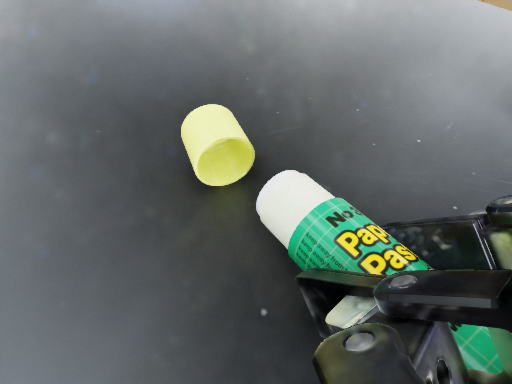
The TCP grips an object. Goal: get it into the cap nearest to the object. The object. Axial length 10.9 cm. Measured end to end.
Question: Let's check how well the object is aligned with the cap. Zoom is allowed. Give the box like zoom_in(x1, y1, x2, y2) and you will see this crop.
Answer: zoom_in(120, 10, 430, 320)
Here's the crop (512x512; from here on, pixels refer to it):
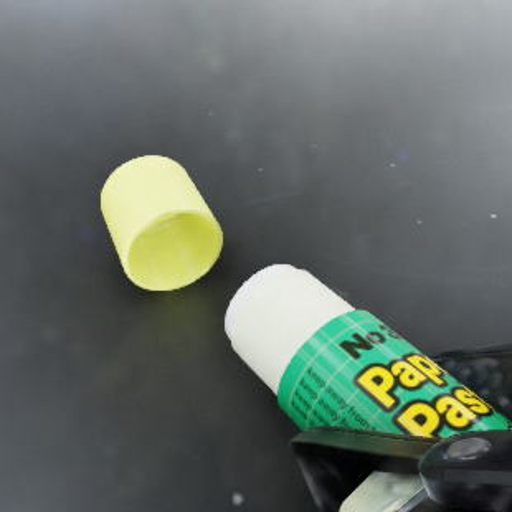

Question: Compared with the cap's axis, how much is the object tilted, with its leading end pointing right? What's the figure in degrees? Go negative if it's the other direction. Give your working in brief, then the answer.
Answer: Leading end at (262, 304)
30 mm back along its center line: (344, 378)
If it were straight, that would be at (318, 396)
The difference has a component of 31.7 px right
At about 4.49 px/mm, that's 31.7 / 4.49 = 7.1 mm
Its rear end leans asin(7.1 / 30) = 14° that way, so its leading end points left
Answer: -14
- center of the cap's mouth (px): (174, 252)
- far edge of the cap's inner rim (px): (191, 280)
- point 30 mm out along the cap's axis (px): (210, 326)
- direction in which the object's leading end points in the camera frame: [-0.56, -0.55, 0.62]
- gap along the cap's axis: 30.9 mm
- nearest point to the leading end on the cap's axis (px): (212, 328)
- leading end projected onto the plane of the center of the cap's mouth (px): (219, 231)
